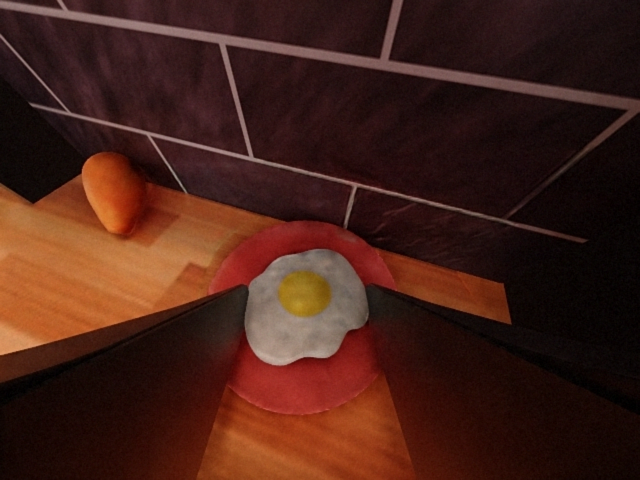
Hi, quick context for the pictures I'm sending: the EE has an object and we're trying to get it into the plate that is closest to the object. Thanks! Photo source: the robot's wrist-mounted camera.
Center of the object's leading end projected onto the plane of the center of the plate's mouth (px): [306, 301]
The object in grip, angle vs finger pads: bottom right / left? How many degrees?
0 deg
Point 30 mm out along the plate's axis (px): [305, 267]
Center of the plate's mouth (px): [306, 293]
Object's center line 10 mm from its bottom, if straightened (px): [305, 291]
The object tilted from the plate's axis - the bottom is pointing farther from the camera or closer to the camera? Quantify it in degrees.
8 deg closer
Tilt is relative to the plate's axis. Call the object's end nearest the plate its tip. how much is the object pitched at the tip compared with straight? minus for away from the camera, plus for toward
+8°
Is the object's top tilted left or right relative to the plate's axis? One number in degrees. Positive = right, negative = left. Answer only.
1
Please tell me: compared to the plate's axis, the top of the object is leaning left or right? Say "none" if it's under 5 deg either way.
none
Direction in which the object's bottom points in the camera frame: [-0.04, 0.67, 0.74]
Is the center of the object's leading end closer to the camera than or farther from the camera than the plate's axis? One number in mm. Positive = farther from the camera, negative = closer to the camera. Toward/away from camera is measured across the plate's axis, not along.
-4.0
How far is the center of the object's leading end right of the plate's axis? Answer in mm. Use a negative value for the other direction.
-0.4
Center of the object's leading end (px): [305, 298]
